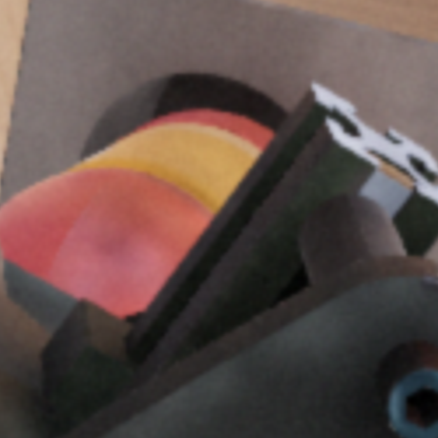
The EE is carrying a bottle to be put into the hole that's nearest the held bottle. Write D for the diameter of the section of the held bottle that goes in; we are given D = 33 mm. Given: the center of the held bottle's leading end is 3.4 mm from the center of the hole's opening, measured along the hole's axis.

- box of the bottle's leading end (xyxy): [91, 108, 330, 347]
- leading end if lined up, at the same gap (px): (192, 211)
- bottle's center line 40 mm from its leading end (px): (132, 295)
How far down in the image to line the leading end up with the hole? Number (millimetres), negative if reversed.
-2
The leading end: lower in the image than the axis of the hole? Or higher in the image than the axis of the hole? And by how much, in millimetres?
lower, 2 mm
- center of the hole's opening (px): (200, 205)
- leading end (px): (208, 229)
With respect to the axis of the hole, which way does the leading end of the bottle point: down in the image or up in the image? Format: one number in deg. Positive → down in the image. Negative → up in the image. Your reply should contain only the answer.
5
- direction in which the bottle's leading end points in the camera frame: [0.31, -0.15, 0.94]
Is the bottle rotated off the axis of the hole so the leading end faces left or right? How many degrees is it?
left, 6°
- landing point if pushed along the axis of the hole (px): (216, 223)
